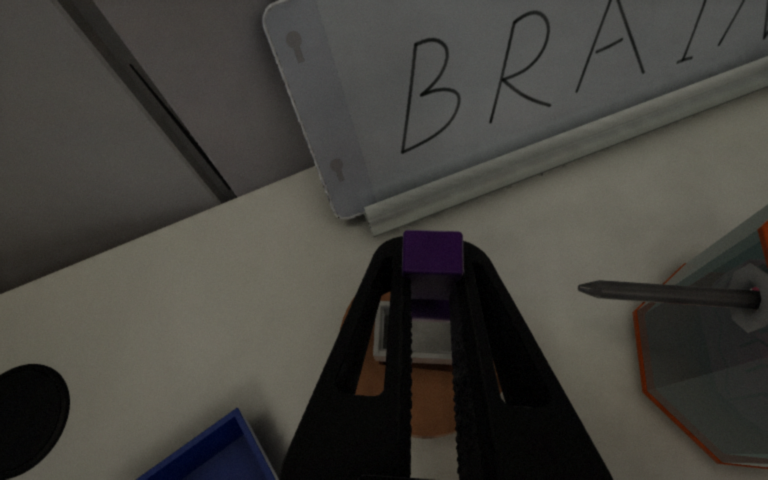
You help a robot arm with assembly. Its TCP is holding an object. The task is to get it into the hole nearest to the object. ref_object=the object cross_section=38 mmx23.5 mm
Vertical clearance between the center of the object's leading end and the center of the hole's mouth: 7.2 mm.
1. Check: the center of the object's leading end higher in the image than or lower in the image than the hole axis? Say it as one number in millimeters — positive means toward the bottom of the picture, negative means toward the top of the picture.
-0.7
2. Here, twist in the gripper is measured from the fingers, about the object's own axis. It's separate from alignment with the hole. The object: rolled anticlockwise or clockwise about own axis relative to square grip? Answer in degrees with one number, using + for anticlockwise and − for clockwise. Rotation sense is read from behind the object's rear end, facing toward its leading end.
1
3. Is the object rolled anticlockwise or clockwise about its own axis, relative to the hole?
Anticlockwise
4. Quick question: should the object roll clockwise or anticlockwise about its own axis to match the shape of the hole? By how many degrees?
Clockwise, 4°
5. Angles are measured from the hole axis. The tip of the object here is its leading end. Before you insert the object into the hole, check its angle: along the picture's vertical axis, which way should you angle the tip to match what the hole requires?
Down
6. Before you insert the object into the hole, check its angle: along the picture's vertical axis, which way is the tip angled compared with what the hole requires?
Up
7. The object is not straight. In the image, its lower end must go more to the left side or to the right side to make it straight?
right
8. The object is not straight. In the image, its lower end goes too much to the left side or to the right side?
left
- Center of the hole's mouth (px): (423, 341)
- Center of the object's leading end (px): (419, 336)
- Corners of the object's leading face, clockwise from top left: (378, 309), (462, 312), (463, 365), (375, 361)
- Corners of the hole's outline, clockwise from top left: (384, 311), (467, 319), (465, 373), (378, 364)
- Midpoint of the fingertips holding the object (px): (429, 258)
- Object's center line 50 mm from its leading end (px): (423, 309)
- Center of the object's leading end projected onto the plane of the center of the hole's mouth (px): (419, 340)
